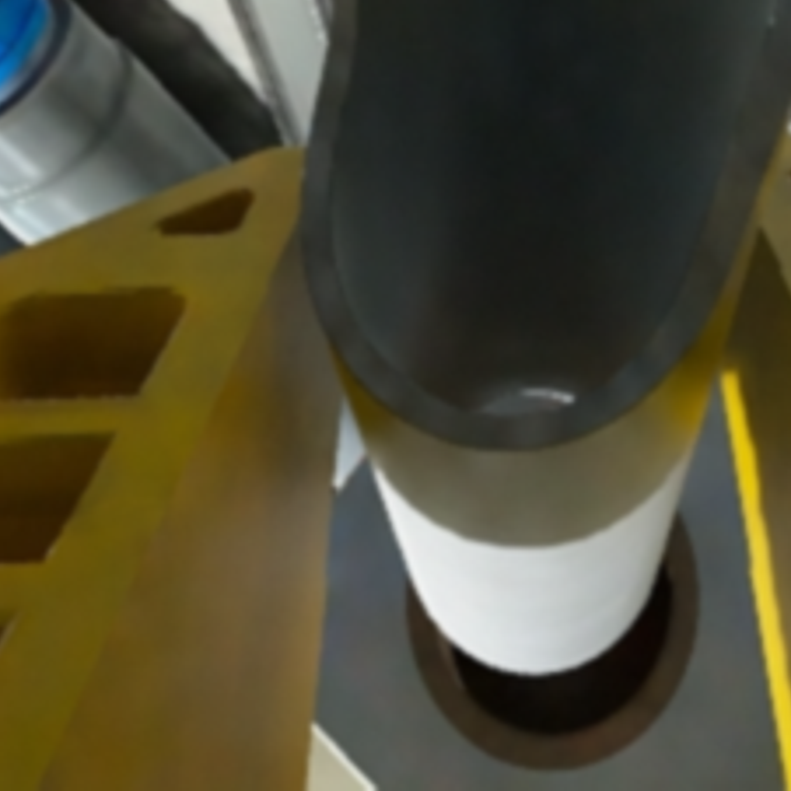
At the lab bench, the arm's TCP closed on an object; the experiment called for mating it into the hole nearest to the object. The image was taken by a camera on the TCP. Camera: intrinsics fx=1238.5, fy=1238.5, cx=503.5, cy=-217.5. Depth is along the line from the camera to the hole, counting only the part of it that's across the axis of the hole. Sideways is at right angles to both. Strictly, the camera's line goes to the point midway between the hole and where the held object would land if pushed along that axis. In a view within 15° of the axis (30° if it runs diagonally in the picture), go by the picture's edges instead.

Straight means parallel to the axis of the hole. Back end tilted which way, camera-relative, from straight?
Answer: Toward the camera.
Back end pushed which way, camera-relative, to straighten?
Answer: Away from the camera.
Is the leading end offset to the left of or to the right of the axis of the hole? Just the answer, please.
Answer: right
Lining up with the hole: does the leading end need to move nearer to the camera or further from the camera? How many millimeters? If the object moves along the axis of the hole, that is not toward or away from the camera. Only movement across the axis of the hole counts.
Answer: 0.6 mm nearer
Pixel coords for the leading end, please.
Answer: x=532, y=516
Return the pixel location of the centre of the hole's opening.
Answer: x=550, y=585
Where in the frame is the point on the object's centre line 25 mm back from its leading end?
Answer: x=530, y=445
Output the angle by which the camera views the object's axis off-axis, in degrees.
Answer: 12.7
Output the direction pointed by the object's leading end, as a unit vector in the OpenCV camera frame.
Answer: [0.02, 0.69, 0.73]
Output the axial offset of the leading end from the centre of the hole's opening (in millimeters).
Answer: 21.3
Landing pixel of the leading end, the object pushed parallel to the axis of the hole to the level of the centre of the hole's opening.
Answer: x=555, y=576
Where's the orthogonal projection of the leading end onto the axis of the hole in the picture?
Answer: x=527, y=525
